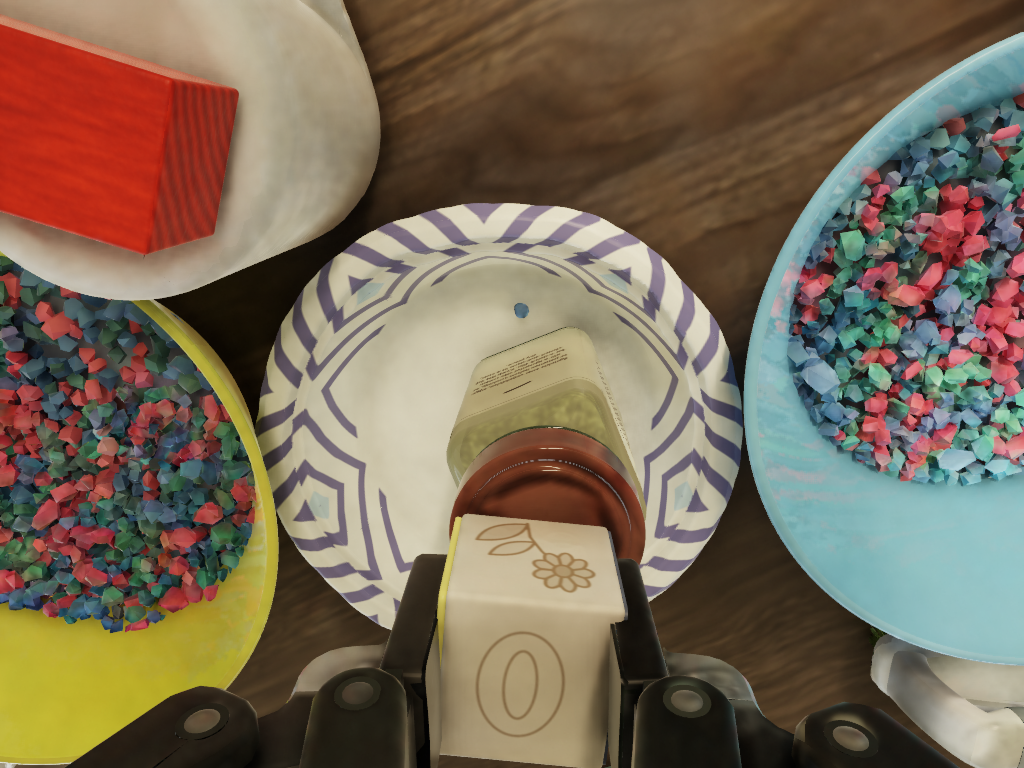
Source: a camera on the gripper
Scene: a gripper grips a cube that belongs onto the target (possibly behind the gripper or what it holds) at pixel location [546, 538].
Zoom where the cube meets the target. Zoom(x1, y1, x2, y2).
zoom(370, 368, 770, 768)
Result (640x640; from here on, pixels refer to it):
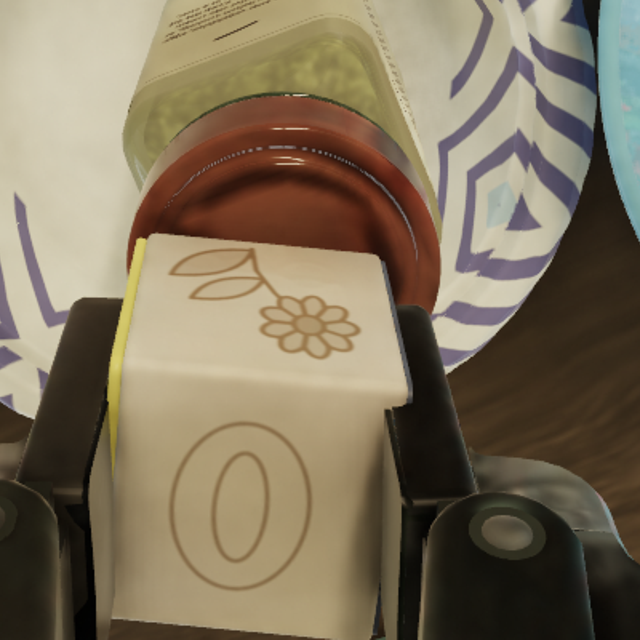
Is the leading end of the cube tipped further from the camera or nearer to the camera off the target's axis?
Further
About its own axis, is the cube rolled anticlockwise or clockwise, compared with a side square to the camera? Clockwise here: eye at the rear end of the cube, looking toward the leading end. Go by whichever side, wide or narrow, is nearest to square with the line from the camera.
Clockwise
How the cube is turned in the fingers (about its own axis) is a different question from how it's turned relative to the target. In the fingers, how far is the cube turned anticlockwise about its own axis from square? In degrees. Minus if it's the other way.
-5
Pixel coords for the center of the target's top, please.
(282,272)
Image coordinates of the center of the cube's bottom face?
(248,352)
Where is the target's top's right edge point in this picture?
(442,275)
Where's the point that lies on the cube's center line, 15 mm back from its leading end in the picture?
(248,422)
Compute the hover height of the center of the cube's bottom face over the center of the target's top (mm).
20.6
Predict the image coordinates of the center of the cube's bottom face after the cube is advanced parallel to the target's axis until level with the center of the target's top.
(251,270)
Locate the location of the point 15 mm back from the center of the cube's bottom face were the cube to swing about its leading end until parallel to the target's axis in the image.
(246,426)
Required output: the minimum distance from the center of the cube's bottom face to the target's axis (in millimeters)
4.3
